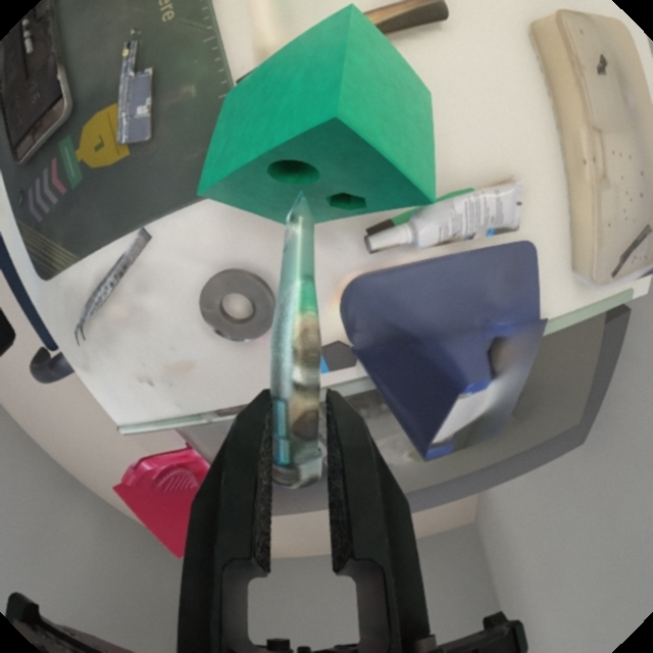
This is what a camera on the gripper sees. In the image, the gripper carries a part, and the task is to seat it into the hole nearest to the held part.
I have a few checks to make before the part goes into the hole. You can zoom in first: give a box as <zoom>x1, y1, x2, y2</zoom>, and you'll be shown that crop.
<zoom>170, 130, 420, 380</zoom>
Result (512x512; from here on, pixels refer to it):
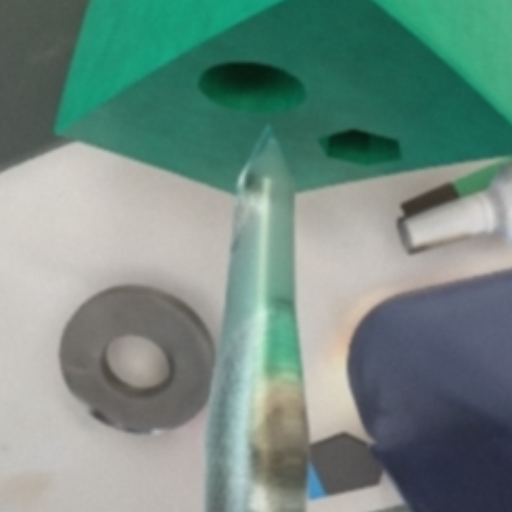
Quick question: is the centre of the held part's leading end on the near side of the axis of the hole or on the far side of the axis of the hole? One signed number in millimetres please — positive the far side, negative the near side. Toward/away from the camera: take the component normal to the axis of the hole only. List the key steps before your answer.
Leading end at (269, 123), hole at (252, 89)
Gap along the axis ≈ 2.5 mm
Pushed straight in, it lands at (271, 108)
Its miss has a component of 16.6 px to the far side
Scale that way ≈ 3.18 px/mm
Offset = 16.6 / 3.18 = 5.2 mm
Final answer: 5.2
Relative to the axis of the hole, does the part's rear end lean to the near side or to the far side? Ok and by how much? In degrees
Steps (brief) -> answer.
If it were straight, the part would be seen about 65° from end-on
It's seen about 71° from end-on
Its rear end leans 71 - 65 = 6° to the far side, so its leading end points to the near side
Final answer: Far side, 6°
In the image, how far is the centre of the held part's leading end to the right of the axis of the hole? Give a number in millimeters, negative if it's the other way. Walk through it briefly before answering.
Leading end at (269, 123), hole at (252, 89)
Gap along the axis ≈ 2.5 mm
Pushed straight in, it lands at (271, 108)
Its miss has a component of 22.0 px right
Scale that way ≈ 7.17 px/mm
Offset = 22.0 / 7.17 = 3.1 mm
Final answer: 3.1
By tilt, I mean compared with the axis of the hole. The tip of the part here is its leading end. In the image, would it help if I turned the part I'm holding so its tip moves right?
Yes
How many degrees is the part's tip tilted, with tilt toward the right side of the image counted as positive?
-5°
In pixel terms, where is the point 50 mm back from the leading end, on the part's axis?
(255, 472)
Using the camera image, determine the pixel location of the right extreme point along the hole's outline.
(306, 96)
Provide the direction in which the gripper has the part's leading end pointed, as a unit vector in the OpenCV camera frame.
[0.04, -0.99, -0.12]
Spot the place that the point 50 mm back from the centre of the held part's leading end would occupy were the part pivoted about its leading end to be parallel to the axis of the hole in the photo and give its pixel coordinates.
(227, 478)
